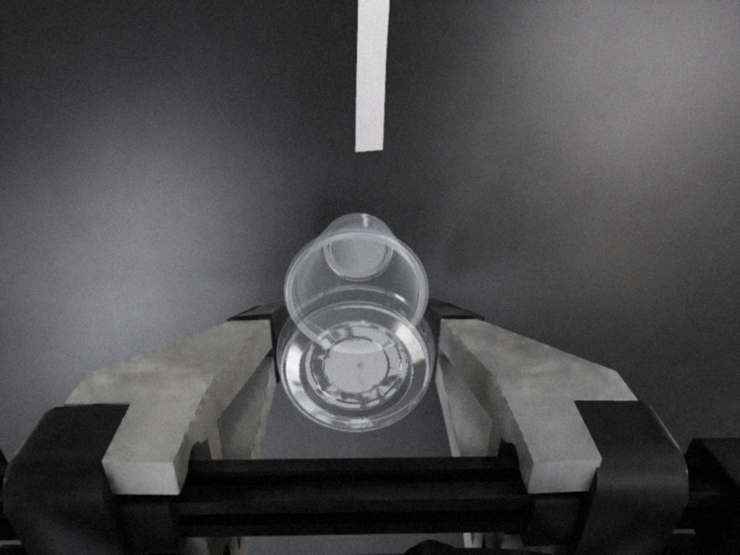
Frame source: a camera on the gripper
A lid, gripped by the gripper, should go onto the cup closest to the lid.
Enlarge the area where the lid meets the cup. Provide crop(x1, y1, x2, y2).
crop(180, 120, 500, 440)
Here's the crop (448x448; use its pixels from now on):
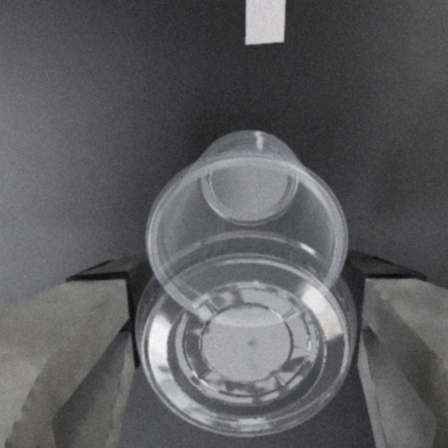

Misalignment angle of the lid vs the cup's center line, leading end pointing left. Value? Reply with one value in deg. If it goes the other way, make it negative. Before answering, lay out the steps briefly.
Leading end at [246, 332]
10 mm back along its center line: [246, 359]
If it were straight, that would be at [246, 363]
The difference has a component of 0.6 px right
At about 5.02 px/mm, that's 0.6 / 5.02 = 0.1 mm
Its rear end leans asin(0.1 / 10) = 1° that way, so its leading end points left
Answer: 1

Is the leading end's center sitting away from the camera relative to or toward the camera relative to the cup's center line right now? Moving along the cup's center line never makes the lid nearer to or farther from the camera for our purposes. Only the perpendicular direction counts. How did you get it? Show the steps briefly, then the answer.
Leading end at [246, 332], cup at [247, 247]
Gap along the axis ≈ 9.8 mm
Pushed straight on, it lands at [247, 305]
Its miss has a component of 58.4 px away from the camera
Scale that way ≈ 3.84 px/mm
Offset = 58.4 / 3.84 = 15.2 mm
Answer: Away

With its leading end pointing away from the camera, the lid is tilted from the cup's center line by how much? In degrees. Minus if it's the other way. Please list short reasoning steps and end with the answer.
Leading end at [246, 332]
10 mm back along its center line: [246, 359]
If it were straight, that would be at [246, 363]
The difference has a component of 4.2 px toward the camera
At about 3.95 px/mm, that's 4.2 / 3.95 = 1.1 mm
Its rear end leans asin(1.1 / 10) = 6° that way, so its leading end points away from the camera
Answer: 6

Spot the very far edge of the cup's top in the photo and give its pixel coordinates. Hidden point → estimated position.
[244, 330]

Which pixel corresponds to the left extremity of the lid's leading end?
[134, 330]

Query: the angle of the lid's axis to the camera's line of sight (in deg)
31

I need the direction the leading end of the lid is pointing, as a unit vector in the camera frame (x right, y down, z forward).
[-0.02, -0.37, 0.93]

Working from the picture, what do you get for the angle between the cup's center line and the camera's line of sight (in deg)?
30
